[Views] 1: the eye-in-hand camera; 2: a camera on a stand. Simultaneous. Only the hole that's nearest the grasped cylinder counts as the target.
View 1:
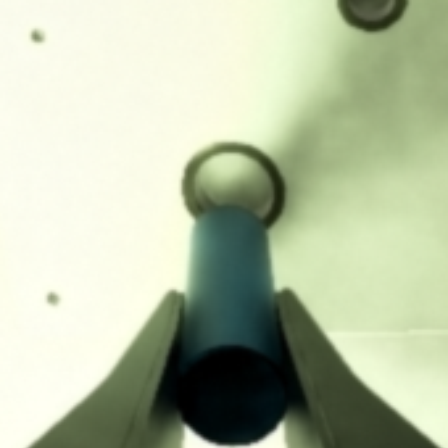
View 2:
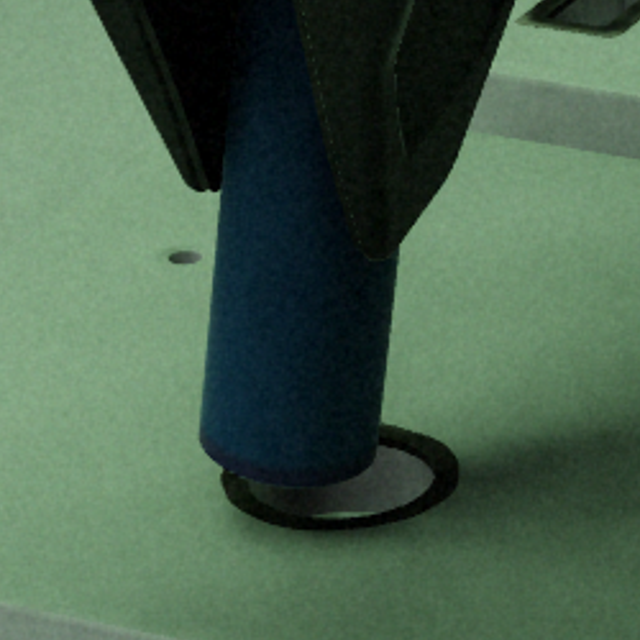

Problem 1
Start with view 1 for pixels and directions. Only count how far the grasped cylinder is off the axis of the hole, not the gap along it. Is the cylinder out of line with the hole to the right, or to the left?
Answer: right

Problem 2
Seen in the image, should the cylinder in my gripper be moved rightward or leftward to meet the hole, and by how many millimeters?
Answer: Leftward, 2.3 mm

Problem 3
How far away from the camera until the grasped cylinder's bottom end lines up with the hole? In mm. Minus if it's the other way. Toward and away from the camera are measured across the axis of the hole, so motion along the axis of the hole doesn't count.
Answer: -7.5

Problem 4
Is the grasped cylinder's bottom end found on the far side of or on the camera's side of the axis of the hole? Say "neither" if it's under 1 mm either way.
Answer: Far side

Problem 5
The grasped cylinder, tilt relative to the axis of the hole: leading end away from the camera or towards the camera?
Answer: Away
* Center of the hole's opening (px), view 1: (233, 191)
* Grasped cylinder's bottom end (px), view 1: (229, 240)
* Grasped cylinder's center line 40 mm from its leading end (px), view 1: (230, 359)
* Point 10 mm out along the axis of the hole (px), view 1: (225, 212)
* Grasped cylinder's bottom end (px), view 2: (287, 446)
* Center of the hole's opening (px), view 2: (341, 475)
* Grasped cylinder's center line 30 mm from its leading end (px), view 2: (317, 147)
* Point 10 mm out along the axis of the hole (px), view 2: (335, 376)
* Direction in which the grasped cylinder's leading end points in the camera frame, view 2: [-0.14, 0.83, 0.54]
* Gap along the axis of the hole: 6.4 mm
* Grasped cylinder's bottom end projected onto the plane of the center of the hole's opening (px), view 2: (291, 509)
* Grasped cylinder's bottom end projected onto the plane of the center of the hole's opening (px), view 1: (233, 226)
